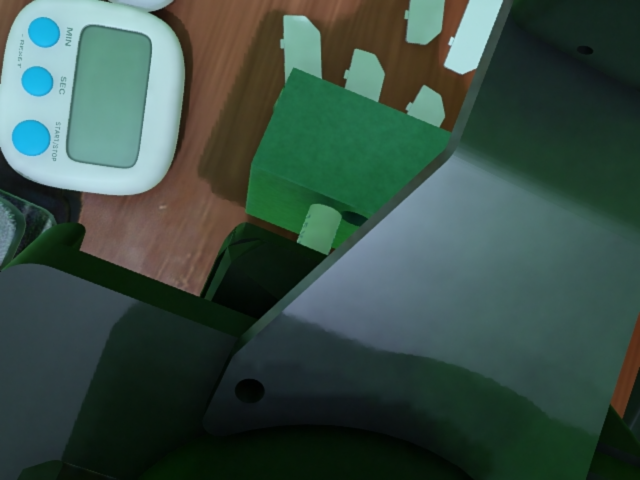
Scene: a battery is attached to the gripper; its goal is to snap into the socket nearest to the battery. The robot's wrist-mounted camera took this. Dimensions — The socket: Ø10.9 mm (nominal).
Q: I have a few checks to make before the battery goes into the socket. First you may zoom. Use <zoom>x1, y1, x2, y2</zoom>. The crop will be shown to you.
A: <zoom>240, 130, 380, 270</zoom>
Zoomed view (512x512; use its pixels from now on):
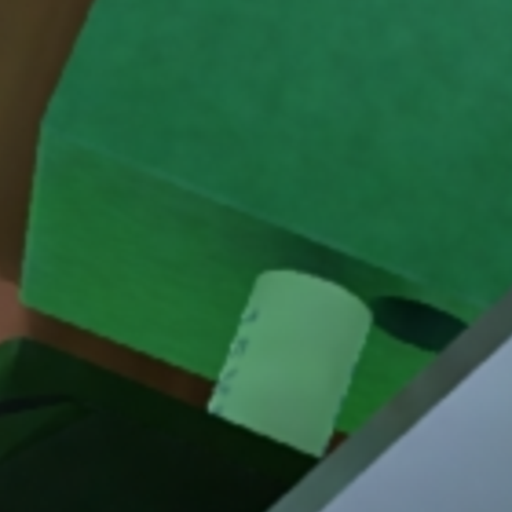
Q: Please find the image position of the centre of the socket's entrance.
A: (423,326)
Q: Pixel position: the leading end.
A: (316,294)
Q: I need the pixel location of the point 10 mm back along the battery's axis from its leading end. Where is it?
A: (277,400)
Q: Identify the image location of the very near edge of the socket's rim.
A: (432,305)
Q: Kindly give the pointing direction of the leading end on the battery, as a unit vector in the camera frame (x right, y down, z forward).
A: [0.33, -0.89, 0.31]
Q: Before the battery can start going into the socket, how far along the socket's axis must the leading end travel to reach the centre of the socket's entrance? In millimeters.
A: 2.7 mm
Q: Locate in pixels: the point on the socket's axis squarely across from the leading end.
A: (413,353)
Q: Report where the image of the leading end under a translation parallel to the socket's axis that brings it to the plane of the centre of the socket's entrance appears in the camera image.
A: (326,267)
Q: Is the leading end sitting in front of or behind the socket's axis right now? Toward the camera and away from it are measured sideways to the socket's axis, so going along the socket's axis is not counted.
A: In front
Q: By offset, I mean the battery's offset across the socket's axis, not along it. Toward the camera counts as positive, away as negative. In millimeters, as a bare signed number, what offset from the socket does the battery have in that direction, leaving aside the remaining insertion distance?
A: 5.3
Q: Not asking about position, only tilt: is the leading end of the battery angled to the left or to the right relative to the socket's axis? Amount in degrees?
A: Left, 0.7°
